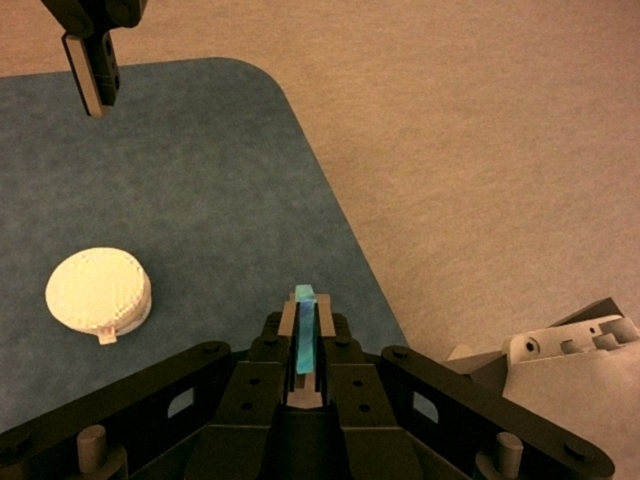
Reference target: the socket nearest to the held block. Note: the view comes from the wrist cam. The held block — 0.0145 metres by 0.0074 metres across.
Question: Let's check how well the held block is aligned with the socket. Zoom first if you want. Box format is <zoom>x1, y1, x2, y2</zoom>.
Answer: <zoom>220, 240, 410, 430</zoom>
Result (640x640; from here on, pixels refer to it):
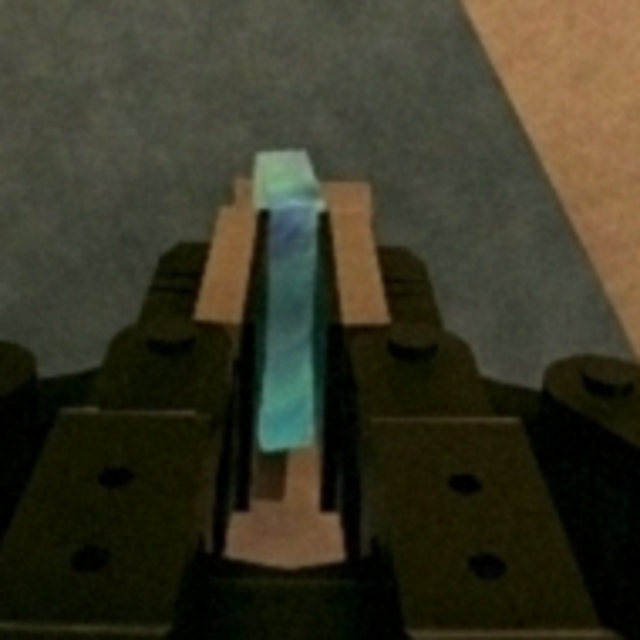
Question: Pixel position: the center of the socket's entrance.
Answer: (262, 459)
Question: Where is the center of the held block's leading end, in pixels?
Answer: (278, 414)
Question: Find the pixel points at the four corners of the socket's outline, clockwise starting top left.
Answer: (235, 421), (290, 423), (290, 501), (230, 499)
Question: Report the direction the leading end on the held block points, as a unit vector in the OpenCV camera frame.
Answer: [-0.05, 0.92, 0.39]
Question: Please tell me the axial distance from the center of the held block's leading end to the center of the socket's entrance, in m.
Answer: 0.0141
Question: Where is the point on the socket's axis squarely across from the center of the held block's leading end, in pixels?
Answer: (266, 391)
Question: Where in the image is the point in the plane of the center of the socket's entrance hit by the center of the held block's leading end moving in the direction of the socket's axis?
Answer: (273, 484)
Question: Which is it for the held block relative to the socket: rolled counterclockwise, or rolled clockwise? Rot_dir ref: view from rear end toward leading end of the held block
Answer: counterclockwise
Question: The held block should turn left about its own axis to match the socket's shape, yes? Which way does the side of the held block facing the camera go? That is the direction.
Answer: yes
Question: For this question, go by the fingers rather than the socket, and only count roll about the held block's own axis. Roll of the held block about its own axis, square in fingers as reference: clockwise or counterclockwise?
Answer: counterclockwise
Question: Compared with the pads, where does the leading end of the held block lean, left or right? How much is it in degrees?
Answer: 0 degrees
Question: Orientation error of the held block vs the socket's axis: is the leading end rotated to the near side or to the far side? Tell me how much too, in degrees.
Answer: 1 degree to the near side
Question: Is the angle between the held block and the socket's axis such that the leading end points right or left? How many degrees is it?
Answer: 1 degree right
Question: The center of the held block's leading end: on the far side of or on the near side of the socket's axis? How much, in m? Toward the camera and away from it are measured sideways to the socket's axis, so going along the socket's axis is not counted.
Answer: 0.0048 m to the near side
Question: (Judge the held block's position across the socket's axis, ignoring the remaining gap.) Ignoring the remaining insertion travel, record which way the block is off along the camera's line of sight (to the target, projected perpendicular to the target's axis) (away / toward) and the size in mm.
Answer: Toward, 4.8 mm
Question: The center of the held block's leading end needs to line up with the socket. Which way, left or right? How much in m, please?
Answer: 0.0020 m left
